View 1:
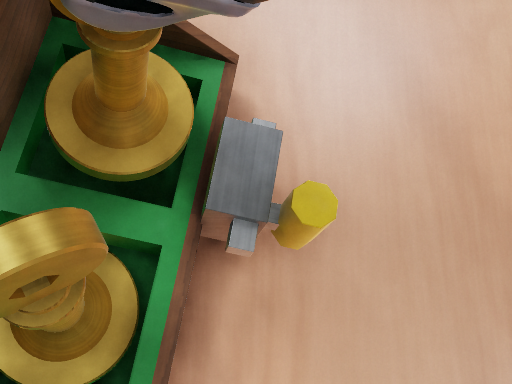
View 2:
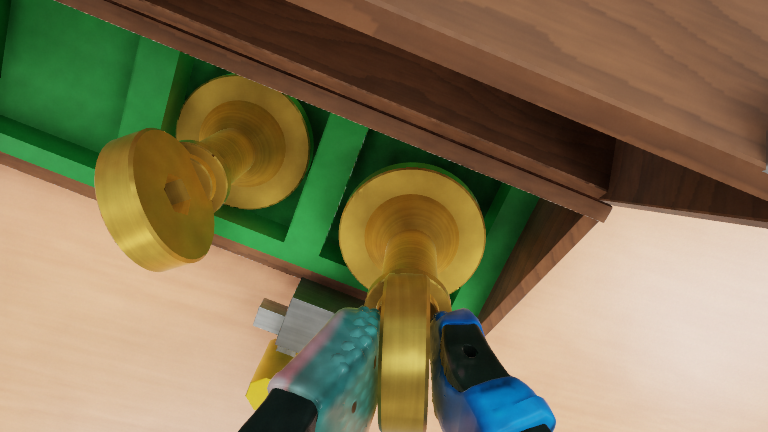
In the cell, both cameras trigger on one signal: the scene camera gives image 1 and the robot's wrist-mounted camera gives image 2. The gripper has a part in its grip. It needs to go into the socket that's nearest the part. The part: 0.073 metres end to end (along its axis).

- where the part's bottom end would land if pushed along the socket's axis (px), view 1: [121, 123]
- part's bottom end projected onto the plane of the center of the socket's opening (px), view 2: [412, 225]
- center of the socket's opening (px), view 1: [115, 123]
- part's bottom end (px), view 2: [412, 230]
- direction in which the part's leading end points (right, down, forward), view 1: [-0.22, 0.34, 0.91]
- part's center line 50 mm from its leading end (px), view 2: [406, 325]
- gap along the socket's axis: 4.2 mm
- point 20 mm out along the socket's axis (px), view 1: [112, 87]
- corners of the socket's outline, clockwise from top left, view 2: [369, 121], [515, 180], [451, 308], [317, 256]
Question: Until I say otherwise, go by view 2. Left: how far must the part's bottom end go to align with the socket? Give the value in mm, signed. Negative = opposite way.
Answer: -0.1
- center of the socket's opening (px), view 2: [413, 219]
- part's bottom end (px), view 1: [121, 116]
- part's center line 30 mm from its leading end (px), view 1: [120, 56]
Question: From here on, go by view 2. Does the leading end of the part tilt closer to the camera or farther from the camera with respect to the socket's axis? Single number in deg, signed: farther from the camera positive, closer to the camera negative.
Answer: -1
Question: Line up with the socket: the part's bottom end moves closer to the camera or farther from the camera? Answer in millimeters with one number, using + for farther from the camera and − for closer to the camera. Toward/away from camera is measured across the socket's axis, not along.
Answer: -1.8
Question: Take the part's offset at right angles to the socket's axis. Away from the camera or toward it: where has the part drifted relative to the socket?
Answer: Away from it
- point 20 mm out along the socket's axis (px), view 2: [411, 246]
